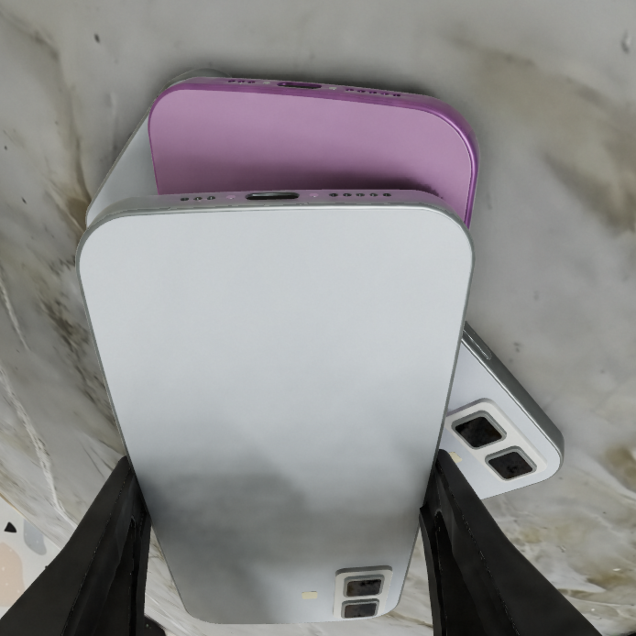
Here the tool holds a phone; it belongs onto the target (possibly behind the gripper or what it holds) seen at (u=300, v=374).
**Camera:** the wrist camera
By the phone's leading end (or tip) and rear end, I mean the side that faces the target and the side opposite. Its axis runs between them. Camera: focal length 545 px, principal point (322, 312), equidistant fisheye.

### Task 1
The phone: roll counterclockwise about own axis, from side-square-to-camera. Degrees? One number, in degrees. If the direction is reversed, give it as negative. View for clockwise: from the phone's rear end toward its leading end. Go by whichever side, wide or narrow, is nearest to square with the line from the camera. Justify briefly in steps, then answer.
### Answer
Across its leading end, its midline runs from (144, 476) to (424, 467)
Square to the camera, that would run from (143, 474) to (424, 469)
So it's rolled about 1° counterclockwise
Final answer: 1
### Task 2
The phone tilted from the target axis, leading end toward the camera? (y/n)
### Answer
No
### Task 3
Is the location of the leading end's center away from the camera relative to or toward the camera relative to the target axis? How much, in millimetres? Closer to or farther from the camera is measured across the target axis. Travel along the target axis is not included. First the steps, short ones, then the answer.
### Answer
Leading end at (284, 475), target at (300, 374)
Gap along the axis ≈ 23.3 mm
Pushed straight on, it lands at (316, 410)
Its miss has a component of 24.8 px away from the camera
Scale that way ≈ 2.33 px/mm
Offset = 24.8 / 2.33 = 10.6 mm
Final answer: Away, 10.6 mm
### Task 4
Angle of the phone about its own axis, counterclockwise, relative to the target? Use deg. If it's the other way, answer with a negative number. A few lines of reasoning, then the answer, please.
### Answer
Across its leading end, its midline runs from (144, 476) to (424, 467)
Matched to the target, that would run from (144, 476) to (424, 467)
So it's rolled about 0°
Final answer: 0
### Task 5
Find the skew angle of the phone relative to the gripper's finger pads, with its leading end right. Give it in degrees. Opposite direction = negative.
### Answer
-1
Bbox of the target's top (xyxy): [137, 82, 487, 544]
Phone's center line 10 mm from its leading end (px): (285, 507)
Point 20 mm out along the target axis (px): (270, 429)
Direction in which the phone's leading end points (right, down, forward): [-0.07, -0.54, 0.84]
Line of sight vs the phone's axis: 50°
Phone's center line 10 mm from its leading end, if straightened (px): (268, 507)
